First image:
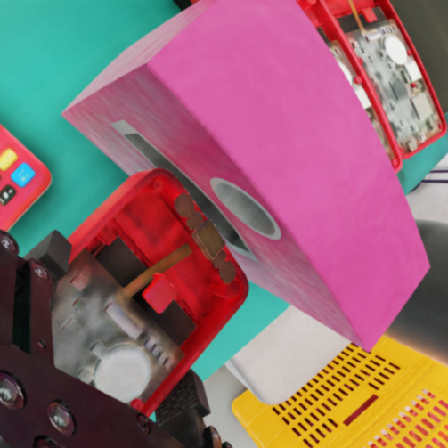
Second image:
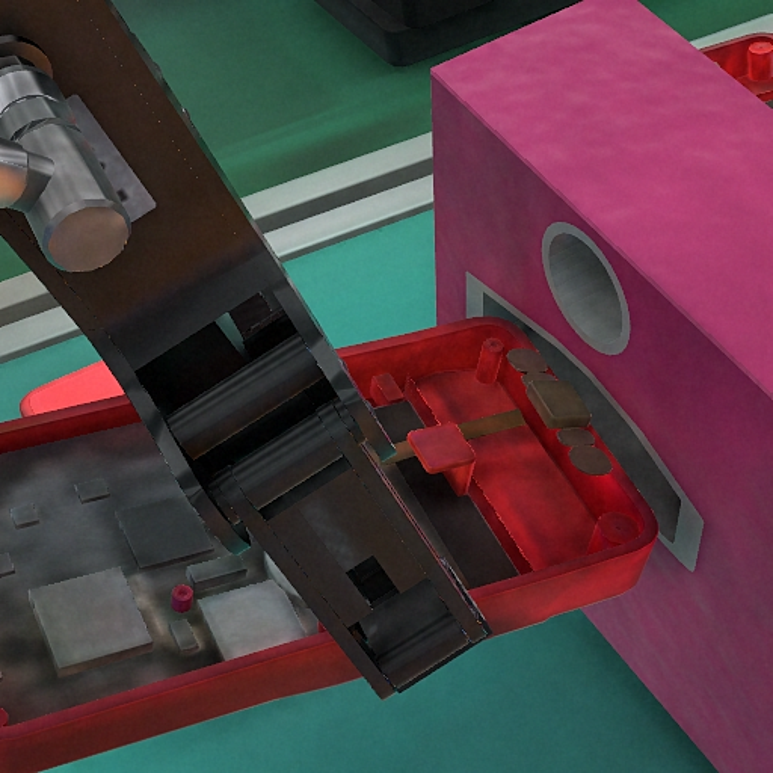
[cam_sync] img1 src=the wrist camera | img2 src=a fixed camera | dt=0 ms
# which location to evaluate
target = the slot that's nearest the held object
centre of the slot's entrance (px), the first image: [194, 195]
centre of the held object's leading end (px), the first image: [207, 228]
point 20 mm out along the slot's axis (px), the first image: [158, 237]
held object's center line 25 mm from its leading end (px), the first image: [162, 278]
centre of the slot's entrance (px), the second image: [575, 403]
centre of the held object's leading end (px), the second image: [581, 433]
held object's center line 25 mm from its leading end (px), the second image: [464, 463]
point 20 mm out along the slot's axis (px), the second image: [490, 449]
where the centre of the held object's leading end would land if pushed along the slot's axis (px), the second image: [608, 418]
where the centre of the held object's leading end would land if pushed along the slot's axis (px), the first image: [218, 215]

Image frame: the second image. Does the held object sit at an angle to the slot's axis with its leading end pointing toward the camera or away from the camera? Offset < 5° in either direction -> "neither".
away

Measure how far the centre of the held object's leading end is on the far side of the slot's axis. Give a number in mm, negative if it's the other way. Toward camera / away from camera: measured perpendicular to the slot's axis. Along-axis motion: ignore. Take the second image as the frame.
-9.6

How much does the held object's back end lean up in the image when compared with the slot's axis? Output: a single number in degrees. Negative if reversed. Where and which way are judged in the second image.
12.6
